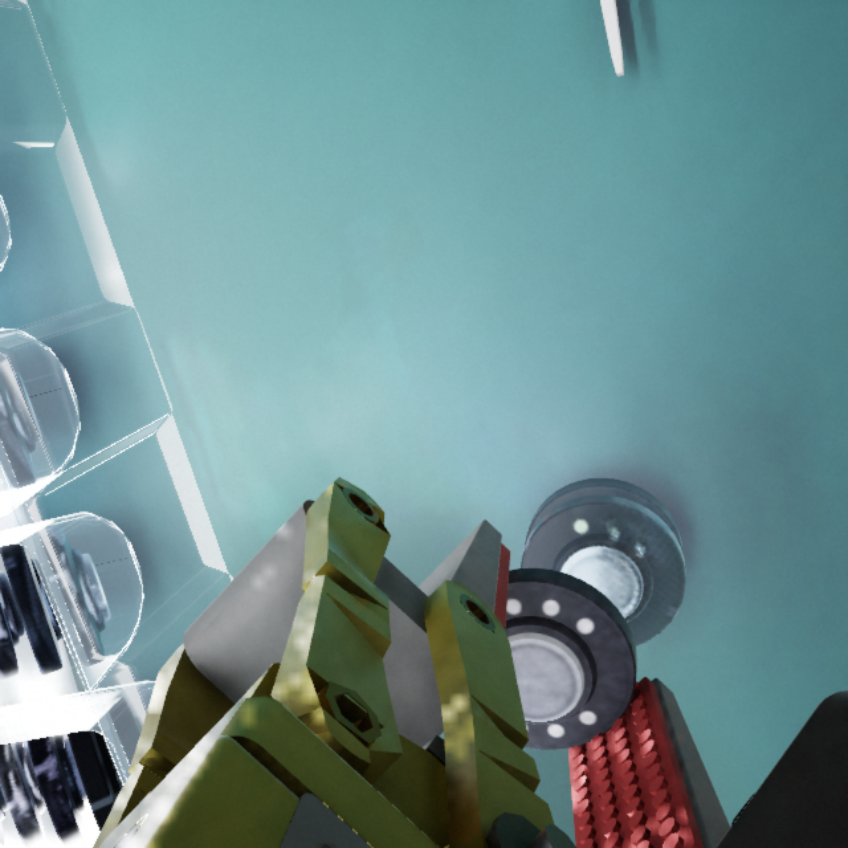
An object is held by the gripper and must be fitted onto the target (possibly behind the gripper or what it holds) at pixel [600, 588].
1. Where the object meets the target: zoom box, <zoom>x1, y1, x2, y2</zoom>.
<zoom>410, 470, 770, 830</zoom>
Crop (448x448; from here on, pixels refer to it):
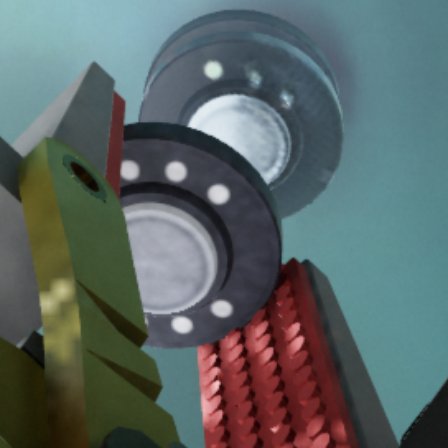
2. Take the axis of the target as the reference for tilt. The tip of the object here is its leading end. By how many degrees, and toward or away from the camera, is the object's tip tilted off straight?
2 degrees, toward the camera.
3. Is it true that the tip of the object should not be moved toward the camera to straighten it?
Yes
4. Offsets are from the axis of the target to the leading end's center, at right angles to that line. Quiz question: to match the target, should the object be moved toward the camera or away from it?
Toward it
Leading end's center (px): (162,228)
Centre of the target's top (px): (237,147)
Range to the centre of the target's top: 21.6 cm
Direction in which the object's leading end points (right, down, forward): [0.23, -0.31, 0.92]
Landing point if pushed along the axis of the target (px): (180,141)
